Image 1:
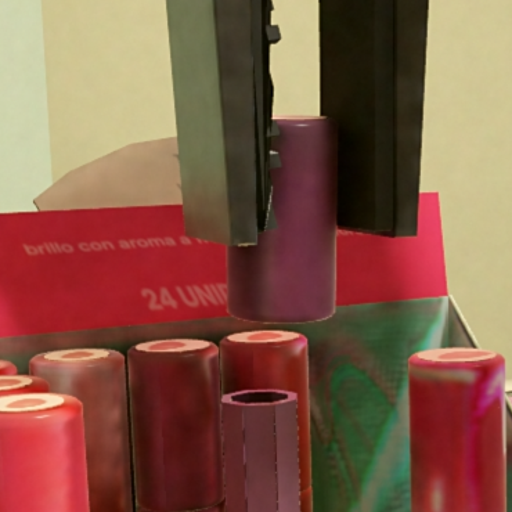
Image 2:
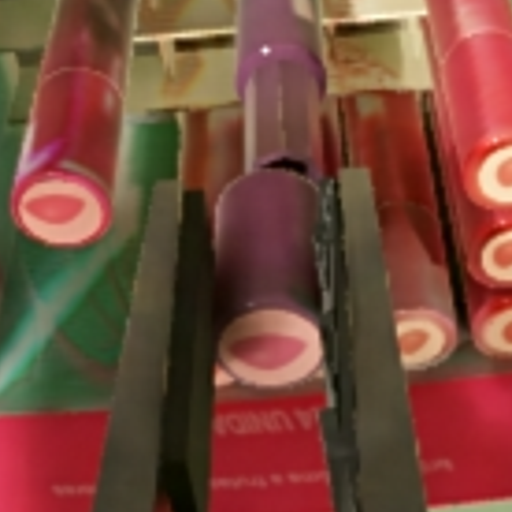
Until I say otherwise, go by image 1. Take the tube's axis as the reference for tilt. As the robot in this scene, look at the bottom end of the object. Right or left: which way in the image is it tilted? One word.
left

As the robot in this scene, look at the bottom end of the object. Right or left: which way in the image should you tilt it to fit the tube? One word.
right

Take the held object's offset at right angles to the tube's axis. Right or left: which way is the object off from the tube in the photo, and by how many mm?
Right, 3.9 mm

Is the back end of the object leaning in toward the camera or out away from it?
toward

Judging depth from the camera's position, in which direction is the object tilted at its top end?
Toward the camera's position

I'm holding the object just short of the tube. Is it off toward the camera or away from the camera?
It's off toward the camera.

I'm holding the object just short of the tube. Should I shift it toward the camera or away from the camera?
I should shift it away from the camera.

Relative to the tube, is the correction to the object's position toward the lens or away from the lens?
Away from the lens
